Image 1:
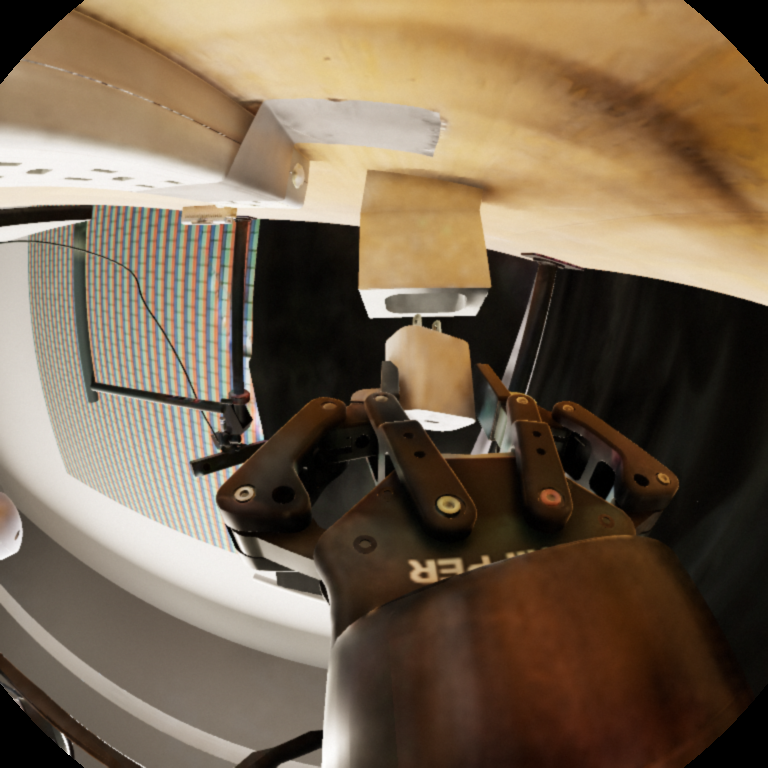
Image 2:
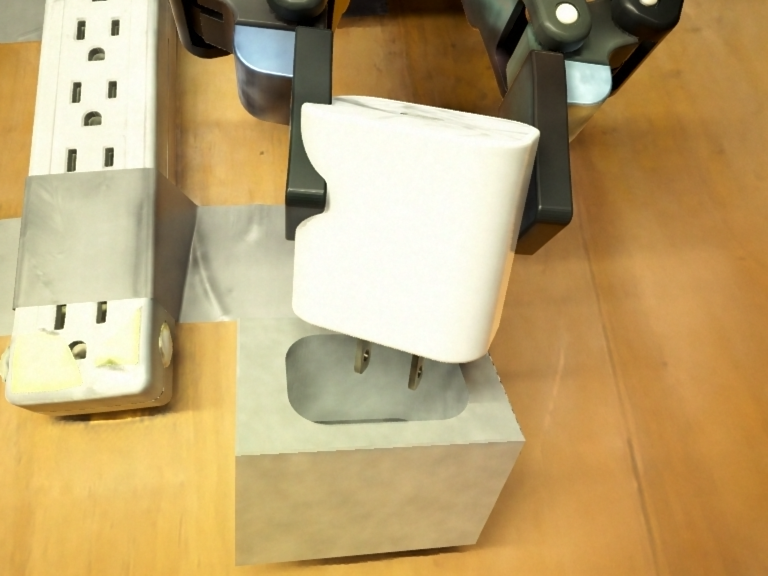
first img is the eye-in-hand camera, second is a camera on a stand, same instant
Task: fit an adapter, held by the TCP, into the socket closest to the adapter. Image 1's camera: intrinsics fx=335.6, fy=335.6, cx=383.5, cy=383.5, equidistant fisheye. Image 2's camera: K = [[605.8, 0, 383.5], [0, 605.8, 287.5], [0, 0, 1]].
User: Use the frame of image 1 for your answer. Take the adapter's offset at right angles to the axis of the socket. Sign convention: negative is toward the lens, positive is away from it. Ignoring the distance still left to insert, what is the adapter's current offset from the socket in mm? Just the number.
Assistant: 6.4
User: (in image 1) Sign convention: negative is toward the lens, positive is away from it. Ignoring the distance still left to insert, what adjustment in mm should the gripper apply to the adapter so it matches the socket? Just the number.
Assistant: -6.4
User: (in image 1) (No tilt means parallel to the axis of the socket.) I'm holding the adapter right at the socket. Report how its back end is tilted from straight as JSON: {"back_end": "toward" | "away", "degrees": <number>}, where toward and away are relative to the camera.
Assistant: {"back_end": "toward", "degrees": 14}
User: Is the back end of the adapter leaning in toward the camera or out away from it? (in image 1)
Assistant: toward
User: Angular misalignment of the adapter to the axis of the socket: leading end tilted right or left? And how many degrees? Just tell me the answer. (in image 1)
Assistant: 1° left
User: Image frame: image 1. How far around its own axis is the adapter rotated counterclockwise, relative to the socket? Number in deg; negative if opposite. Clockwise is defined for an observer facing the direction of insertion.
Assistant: -33
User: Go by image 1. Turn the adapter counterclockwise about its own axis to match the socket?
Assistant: yes
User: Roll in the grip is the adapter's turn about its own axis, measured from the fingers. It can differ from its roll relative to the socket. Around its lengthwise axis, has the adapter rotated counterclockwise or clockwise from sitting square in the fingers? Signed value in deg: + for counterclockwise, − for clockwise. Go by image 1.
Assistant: -26
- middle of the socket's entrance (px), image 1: (425, 303)
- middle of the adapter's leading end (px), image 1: (426, 318)
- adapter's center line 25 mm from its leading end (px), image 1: (428, 359)
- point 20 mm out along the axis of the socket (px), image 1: (427, 340)
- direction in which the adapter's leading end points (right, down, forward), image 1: [0.01, -0.93, 0.38]
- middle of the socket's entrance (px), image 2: (377, 374)
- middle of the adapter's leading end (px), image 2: (387, 378)
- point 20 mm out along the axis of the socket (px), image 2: (390, 312)
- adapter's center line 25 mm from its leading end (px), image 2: (400, 277)
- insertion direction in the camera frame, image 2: [-0.15, 0.77, 0.62]
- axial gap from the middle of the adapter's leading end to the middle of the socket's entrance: 6.0 mm
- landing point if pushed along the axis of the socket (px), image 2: (383, 395)
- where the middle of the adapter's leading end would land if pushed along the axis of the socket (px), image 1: (426, 308)
